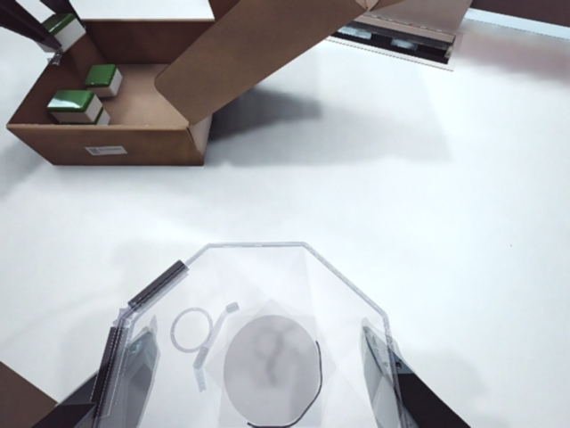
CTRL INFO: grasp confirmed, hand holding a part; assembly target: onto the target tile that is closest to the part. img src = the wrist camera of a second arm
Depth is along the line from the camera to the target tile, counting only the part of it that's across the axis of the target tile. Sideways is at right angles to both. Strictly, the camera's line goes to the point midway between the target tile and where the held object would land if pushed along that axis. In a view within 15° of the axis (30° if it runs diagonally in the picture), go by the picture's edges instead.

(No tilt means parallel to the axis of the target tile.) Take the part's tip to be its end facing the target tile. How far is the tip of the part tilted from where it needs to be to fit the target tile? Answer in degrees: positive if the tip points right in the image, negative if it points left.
+6°

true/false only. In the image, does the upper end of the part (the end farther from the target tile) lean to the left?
true

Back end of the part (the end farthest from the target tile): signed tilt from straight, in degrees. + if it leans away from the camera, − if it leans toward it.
7°

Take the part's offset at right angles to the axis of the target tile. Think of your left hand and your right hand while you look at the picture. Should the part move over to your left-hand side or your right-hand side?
It should move over to the right-hand side.

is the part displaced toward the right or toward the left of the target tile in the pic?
toward the left

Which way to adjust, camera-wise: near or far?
Far.
